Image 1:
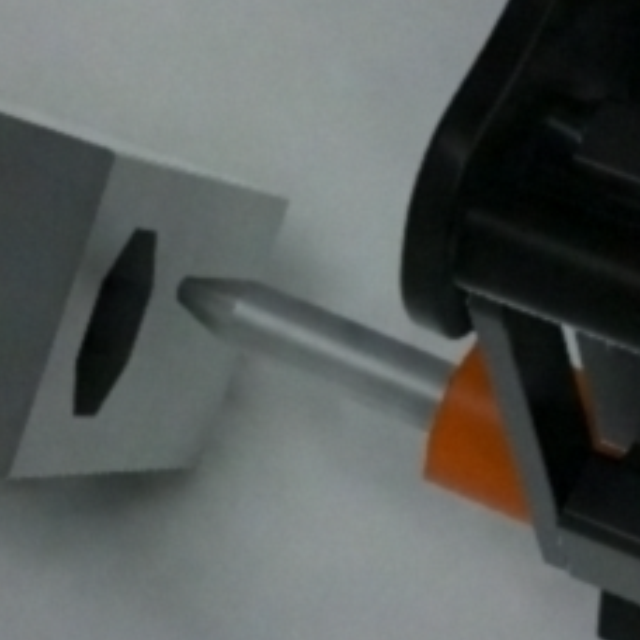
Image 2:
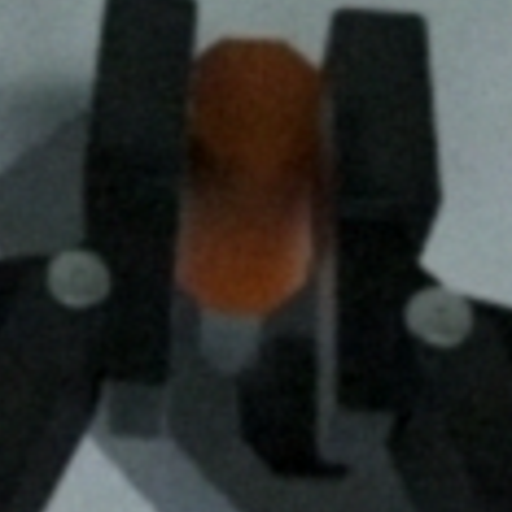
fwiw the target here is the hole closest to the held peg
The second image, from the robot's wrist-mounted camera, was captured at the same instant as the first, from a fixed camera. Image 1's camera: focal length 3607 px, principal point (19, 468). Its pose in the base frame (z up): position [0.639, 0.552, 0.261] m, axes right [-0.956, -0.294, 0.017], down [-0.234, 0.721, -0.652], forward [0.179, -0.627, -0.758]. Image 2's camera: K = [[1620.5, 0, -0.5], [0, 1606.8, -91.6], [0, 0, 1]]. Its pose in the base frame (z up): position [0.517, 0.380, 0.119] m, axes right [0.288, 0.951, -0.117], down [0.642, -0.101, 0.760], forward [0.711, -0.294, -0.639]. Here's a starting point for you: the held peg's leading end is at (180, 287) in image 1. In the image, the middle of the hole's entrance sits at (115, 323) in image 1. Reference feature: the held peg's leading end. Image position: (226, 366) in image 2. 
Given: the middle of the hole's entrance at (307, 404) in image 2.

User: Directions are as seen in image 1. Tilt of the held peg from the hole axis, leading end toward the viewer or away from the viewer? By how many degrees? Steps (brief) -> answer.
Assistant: Leading end at (180, 287)
20 mm back along its center line: (392, 377)
If it were straight, that would be at (401, 364)
The difference has a component of 2.7 px toward the viewer
At about 2.16 px/mm, that's 2.7 / 2.16 = 1.2 mm
Its back end leans asin(1.2 / 20) = 3° that way, so its leading end points away from the viewer
=> 3° away
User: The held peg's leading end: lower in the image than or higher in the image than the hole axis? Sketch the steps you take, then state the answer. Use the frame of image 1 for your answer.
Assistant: Leading end at (180, 287), hole at (115, 323)
Gap along the axis ≈ 2.2 mm
Pushed straight in, it lands at (156, 278)
Its miss has a component of 55.7 px toward the top of the picture
Scale that way ≈ 11.99 px/mm
Offset = 55.7 / 11.99 = 4.6 mm
=> Higher
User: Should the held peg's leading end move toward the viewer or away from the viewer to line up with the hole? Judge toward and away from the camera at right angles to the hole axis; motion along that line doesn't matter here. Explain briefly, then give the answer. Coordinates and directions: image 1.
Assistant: Image 1: leading end at (180, 287), hole at (115, 323)
Image 2: leading end at (226, 366), hole at (307, 404)
Let g be the gap along the axis, d the offset away from image 1's camera, and s the offset downward in image 1
s ≈ -4.6 mm
In image 1 it looks 4.2 mm out along the axis: 0.97 g + 0.25 d = 4.2
In image 2 it looks -8.8 mm across the axis (right is positive): -0.65 d + 0.76 s = -8.8
Solving: g = 2.2 mm, d = 8.2 mm
=> Toward
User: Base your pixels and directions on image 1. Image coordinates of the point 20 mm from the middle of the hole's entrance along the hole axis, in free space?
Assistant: (340, 402)
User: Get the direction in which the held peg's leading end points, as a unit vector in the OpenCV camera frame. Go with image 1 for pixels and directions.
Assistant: [-0.86, -0.39, 0.32]
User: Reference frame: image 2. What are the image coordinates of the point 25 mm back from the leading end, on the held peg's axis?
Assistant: (237, 259)
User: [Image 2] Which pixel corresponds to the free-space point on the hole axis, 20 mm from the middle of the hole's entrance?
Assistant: (305, 321)
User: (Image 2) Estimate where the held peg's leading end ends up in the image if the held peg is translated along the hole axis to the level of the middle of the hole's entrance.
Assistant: (227, 375)
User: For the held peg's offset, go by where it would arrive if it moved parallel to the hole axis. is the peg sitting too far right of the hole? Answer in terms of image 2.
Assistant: no
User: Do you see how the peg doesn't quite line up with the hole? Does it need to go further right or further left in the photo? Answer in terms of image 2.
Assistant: It needs to go further right.
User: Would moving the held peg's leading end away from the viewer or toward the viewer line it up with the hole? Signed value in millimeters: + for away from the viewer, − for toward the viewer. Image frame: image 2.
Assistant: -3.6
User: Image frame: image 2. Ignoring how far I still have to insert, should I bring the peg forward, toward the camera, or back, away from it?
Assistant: I should bring it forward.
